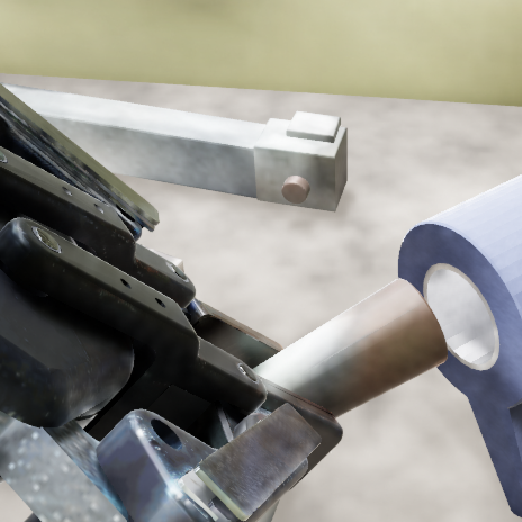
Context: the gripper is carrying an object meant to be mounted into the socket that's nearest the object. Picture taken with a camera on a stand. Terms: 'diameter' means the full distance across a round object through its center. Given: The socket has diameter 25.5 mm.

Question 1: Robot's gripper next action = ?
Tilt the object's tail end 2° up in the image and 12° closer to the camera, pivoting on its leading end. Shift the object 3.7 mm down in the image and 2.2 mm farther from the camera. Then push it straight in.
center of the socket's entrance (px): (460, 317)
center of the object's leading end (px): (421, 319)
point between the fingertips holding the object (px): (284, 419)
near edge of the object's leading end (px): (434, 312)
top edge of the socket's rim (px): (435, 271)
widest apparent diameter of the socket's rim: 105 px
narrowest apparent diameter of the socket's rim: 53 px
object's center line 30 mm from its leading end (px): (314, 381)
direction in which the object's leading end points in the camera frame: [0.85, -0.46, 0.25]
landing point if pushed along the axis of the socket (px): (456, 301)
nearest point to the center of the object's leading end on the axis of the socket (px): (425, 335)
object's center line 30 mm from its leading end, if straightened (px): (319, 373)
